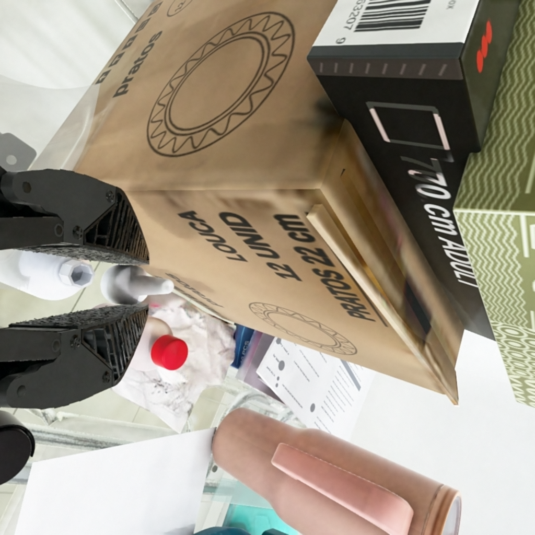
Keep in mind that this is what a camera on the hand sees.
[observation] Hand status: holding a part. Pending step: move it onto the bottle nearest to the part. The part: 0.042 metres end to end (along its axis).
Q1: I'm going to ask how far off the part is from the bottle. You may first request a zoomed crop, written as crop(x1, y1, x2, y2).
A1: crop(20, 200, 200, 380)
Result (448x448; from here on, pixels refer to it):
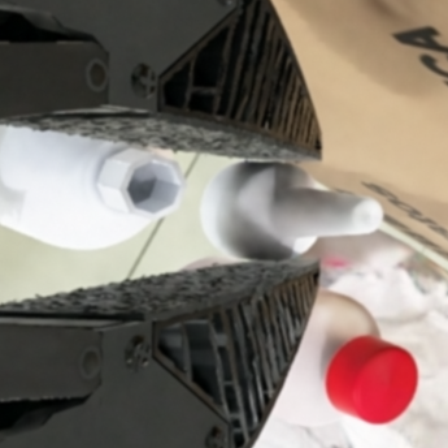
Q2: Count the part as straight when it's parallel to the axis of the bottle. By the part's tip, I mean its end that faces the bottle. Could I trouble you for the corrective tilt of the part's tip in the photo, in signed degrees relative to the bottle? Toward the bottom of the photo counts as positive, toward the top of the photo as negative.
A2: -6°
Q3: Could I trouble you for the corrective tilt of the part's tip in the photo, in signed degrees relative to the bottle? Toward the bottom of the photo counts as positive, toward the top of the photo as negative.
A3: -6°
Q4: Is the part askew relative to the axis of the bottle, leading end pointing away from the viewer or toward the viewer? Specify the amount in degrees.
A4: away, 4°
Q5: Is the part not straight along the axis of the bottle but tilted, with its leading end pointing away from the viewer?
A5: yes
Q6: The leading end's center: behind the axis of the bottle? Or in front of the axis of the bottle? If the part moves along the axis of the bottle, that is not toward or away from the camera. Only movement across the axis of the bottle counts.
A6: behind
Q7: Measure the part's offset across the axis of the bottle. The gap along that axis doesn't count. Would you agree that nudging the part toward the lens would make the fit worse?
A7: No
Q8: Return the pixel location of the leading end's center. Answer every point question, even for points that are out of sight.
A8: (245,210)
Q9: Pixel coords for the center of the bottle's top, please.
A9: (154,187)
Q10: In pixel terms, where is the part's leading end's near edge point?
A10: (199,197)
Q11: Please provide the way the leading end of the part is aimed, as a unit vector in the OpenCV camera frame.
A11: [-0.75, 0.01, 0.66]
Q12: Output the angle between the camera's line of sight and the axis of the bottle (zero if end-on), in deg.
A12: 26°
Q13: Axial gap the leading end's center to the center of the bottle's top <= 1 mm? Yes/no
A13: no
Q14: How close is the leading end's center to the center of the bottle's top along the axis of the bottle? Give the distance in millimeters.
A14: 33.9 mm
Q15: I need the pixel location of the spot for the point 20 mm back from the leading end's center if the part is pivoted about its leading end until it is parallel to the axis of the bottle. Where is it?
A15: (302,225)
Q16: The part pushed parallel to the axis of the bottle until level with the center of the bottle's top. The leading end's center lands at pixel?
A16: (164,188)
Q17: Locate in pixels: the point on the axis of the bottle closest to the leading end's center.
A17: (235,209)
